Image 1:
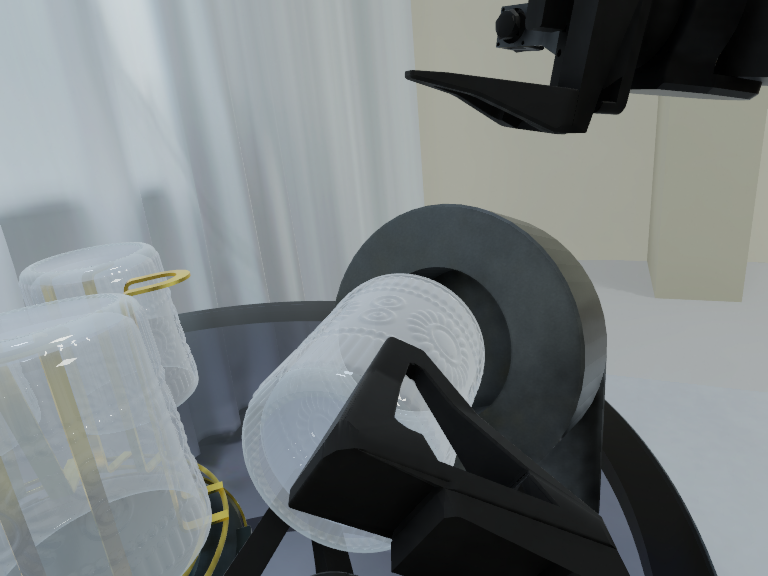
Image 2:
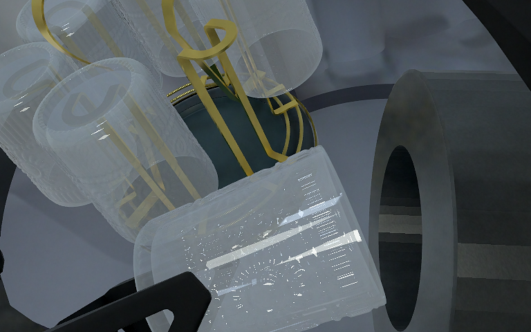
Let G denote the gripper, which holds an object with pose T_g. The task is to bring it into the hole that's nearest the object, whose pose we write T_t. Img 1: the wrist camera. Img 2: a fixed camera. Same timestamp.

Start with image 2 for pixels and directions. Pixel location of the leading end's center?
[352, 221]
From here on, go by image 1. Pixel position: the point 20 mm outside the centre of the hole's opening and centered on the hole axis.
[416, 349]
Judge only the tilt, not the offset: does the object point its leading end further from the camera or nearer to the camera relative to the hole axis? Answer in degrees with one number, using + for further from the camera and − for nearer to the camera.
13
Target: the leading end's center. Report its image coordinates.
[406, 347]
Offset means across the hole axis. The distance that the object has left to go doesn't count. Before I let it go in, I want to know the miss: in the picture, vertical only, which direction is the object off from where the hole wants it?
Up
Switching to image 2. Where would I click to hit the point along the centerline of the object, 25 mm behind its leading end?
[302, 240]
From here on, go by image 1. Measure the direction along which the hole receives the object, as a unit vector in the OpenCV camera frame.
[0.58, -0.02, 0.81]
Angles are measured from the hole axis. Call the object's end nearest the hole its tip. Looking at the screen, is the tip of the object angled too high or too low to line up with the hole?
Too high
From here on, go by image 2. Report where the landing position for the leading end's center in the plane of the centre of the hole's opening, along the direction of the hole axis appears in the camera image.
[394, 223]
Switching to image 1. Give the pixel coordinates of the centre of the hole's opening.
[435, 344]
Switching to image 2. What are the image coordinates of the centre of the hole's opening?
[395, 235]
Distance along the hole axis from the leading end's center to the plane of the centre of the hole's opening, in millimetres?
19.5 mm
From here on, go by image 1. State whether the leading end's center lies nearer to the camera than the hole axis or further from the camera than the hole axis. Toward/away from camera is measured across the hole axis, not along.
Further
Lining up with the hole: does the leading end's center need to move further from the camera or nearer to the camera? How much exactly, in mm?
Nearer, 5.8 mm
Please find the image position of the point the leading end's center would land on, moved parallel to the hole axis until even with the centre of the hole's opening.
[425, 342]
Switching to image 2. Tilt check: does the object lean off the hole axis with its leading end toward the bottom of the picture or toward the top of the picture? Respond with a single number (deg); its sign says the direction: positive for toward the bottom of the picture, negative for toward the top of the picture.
-24
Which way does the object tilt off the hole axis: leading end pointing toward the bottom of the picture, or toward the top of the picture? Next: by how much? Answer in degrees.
Up, 24 degrees
